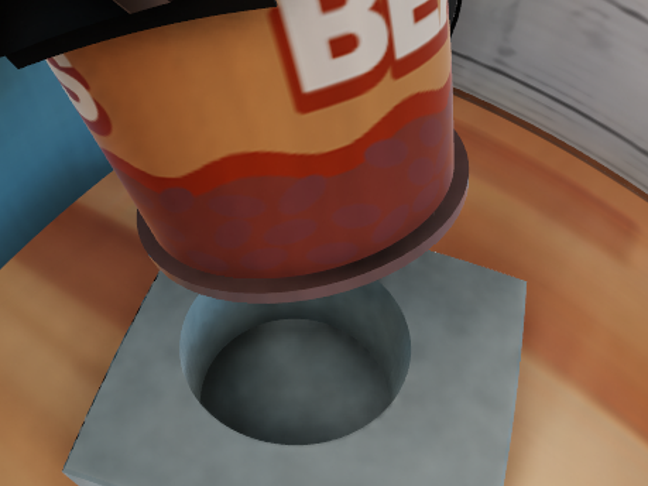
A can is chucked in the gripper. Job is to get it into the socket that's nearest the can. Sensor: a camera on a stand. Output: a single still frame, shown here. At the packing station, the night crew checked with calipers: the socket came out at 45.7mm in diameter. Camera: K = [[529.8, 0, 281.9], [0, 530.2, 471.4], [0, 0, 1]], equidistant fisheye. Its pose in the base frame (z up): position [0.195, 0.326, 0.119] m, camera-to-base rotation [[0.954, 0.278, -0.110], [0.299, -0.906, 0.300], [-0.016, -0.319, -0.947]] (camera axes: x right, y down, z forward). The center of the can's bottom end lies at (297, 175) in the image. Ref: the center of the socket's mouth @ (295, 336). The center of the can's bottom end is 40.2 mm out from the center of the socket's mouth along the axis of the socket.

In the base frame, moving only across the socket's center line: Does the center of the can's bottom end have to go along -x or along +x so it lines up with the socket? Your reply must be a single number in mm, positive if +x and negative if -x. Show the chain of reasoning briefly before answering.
Move right ≈ -0.1 mm, along [0.96, 0.28, 0.00]
Move to the far side ≈ -0.5 mm, along [-0.28, 0.96, 0.00]
x: -0.1 × 0.96 + -0.5 × -0.28 = 0.0 mm
Answer: 0.0
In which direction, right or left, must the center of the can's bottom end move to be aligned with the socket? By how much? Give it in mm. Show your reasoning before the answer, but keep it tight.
Leading end at (297, 175), socket at (295, 336)
Gap along the axis ≈ 40.2 mm
Pushed straight in, it lands at (296, 334)
Its miss has a component of 0.7 px right
Scale that way ≈ 5.11 px/mm
Offset = 0.7 / 5.11 = 0.1 mm
Answer: left, 0.1 mm
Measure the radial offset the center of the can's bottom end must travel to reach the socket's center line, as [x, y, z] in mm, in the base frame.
[0.0, -0.5, 0.0]
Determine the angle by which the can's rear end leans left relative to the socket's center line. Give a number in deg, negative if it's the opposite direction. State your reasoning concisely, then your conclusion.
Leading end at (297, 175)
20 mm back along its center line: (259, 47)
If it were straight, that would be at (298, 46)
The difference has a component of 39.1 px left
At about 9.17 px/mm, that's 39.1 / 9.17 = 4.3 mm
Its rear end leans asin(4.3 / 20) = 12° that way, so its leading end points right
Answer: 12
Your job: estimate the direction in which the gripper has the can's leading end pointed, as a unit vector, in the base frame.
[0.21, 0.03, -0.98]
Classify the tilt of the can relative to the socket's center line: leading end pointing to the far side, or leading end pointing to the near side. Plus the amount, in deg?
near side, 2°
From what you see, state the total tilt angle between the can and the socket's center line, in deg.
12°
